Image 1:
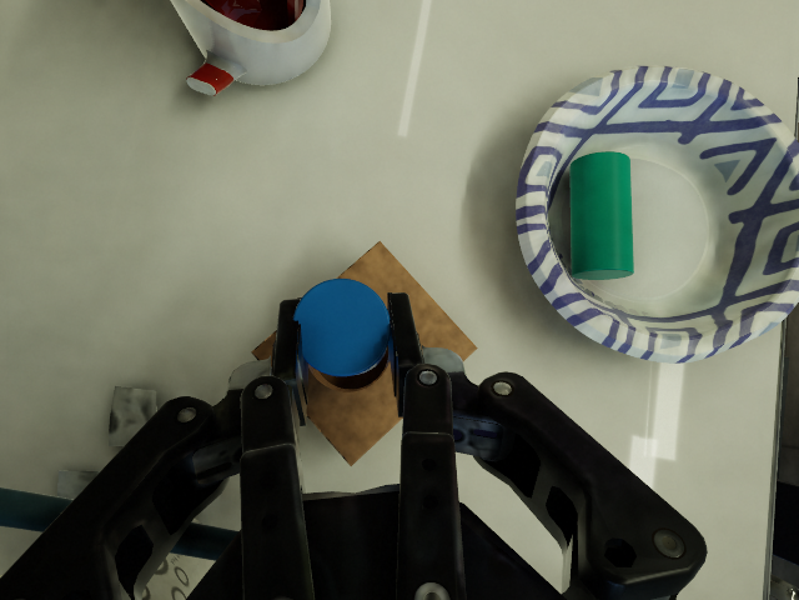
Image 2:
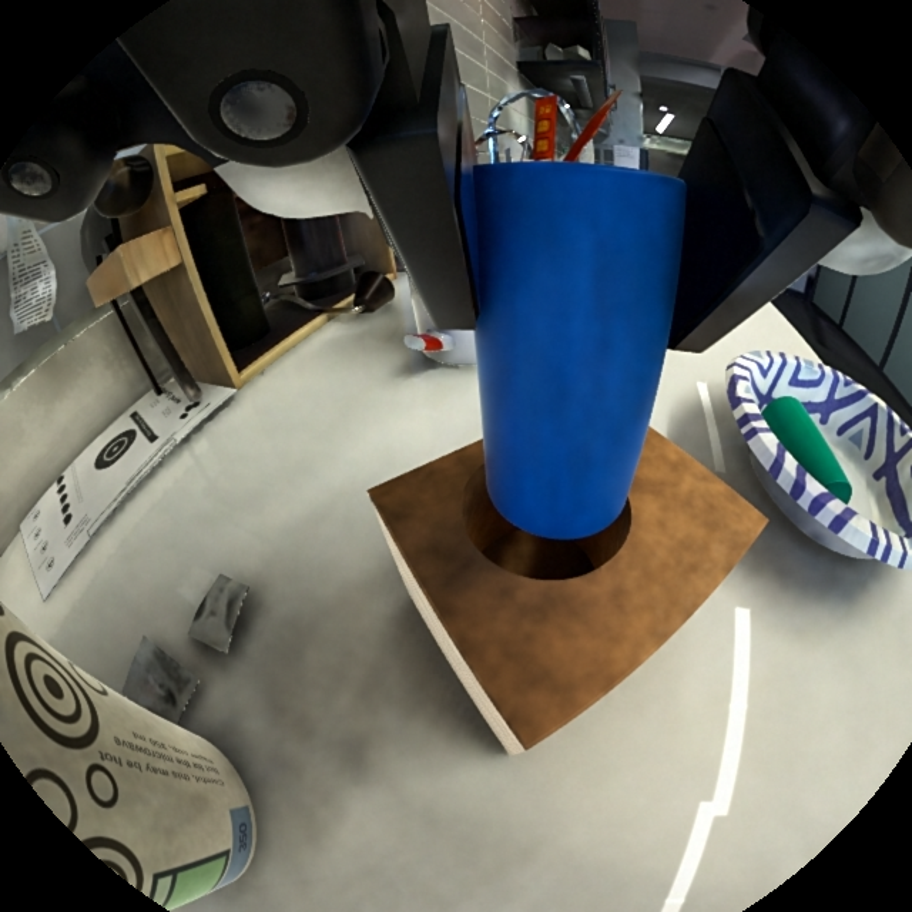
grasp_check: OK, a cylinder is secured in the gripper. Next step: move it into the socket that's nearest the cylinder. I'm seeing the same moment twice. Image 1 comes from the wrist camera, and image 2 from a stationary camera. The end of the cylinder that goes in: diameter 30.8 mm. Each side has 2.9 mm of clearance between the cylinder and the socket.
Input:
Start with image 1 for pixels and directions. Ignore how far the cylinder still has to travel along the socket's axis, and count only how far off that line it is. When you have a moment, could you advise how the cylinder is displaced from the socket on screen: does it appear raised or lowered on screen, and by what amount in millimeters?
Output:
Raised, 4.0 mm
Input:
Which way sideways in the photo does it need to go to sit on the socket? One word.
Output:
left
